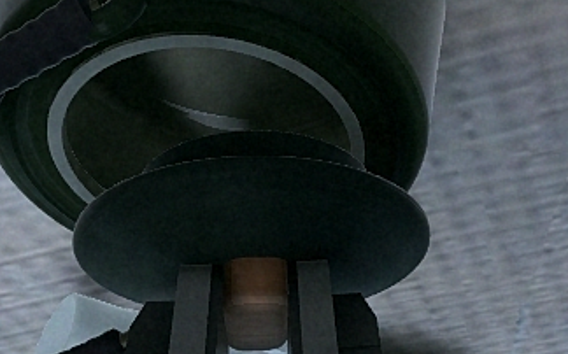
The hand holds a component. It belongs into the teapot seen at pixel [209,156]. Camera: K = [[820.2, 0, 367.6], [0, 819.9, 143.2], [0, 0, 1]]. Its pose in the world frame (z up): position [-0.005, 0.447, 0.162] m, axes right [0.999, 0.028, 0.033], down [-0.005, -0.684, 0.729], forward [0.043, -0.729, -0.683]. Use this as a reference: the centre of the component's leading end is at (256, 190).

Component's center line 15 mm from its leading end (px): (256, 266)
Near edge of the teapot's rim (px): (217, 48)
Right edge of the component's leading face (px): (368, 193)
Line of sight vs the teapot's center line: 48°
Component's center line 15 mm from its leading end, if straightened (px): (251, 258)
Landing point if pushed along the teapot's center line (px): (259, 156)

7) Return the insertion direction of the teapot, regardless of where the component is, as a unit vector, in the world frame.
[0.00, 0.00, -1.00]

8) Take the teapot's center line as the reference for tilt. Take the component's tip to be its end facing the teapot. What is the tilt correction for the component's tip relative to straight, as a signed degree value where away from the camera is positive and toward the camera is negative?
+11°

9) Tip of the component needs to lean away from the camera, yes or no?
Yes

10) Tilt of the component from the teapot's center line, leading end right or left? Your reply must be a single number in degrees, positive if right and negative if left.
-5

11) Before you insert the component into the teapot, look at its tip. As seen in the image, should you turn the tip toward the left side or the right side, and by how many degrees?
The right side, 5 degrees

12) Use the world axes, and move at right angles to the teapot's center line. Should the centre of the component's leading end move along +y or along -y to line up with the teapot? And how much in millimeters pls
0.0 mm

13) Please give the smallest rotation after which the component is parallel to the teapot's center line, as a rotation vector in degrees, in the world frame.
[-12, -3, 0]

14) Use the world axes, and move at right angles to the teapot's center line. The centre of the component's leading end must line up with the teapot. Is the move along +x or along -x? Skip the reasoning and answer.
-x
